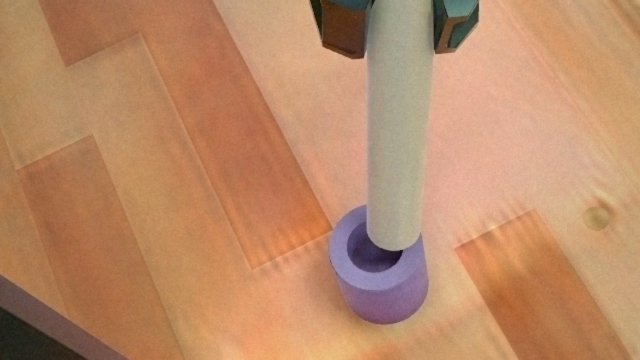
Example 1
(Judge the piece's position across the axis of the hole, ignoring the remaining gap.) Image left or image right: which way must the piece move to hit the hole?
Image left
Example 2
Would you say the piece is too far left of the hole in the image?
No
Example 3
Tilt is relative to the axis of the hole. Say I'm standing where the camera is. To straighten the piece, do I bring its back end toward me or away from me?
Toward
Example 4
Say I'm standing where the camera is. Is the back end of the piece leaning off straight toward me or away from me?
Away
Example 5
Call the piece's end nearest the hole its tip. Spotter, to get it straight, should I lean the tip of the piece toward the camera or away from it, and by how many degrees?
Away from the camera, 11°
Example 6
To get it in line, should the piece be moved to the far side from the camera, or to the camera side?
To the camera side, 1.8 mm.
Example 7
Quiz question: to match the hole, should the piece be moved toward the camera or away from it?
Toward it
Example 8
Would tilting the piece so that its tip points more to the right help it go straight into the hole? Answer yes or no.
yes
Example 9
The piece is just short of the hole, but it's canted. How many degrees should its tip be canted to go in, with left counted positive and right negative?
-9°
